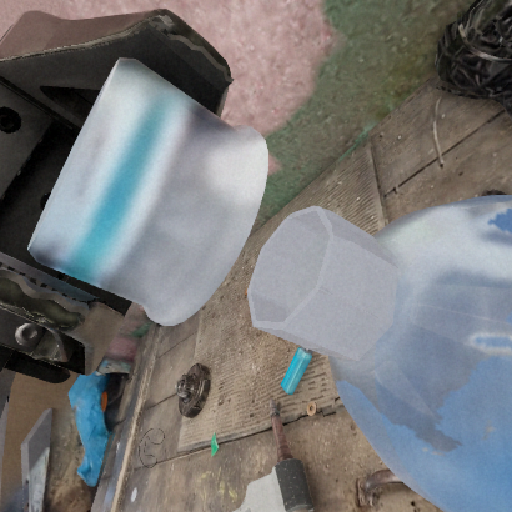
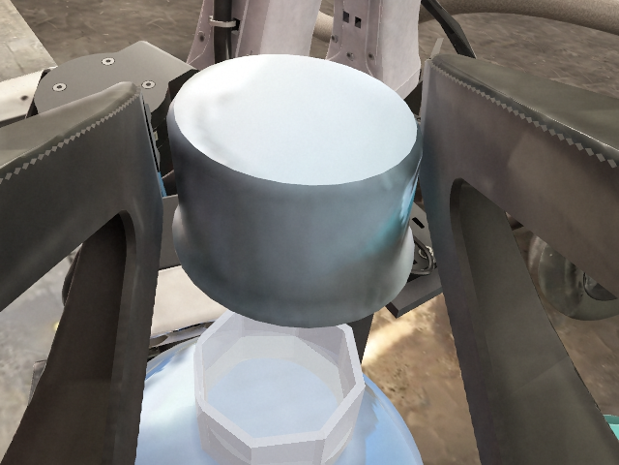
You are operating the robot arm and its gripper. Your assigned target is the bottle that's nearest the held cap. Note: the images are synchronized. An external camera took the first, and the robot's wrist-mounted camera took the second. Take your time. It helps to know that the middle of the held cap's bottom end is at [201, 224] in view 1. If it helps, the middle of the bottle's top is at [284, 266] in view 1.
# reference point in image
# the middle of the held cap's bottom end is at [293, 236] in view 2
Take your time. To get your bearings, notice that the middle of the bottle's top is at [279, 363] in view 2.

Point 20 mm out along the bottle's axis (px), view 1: [199, 225]
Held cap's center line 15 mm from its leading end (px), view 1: [113, 182]
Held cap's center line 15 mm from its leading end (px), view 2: [302, 150]
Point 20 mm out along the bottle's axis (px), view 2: [285, 286]
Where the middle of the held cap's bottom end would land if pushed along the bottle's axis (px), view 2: [286, 324]
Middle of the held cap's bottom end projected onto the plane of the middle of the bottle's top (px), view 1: [303, 274]
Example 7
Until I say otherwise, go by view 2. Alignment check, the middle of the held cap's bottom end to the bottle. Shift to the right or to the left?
Left
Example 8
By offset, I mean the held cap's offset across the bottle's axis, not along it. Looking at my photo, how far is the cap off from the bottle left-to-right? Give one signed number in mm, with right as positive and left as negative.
+0.7 mm
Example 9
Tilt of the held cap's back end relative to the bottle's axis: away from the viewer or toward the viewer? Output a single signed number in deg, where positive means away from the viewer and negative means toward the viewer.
4
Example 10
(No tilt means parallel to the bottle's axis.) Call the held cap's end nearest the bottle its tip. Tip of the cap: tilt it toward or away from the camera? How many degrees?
Away, 4°
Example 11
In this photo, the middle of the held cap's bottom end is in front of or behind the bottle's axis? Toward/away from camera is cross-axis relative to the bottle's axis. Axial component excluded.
Behind
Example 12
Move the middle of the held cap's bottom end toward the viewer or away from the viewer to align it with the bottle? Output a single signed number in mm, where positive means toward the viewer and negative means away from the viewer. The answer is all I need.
7.6
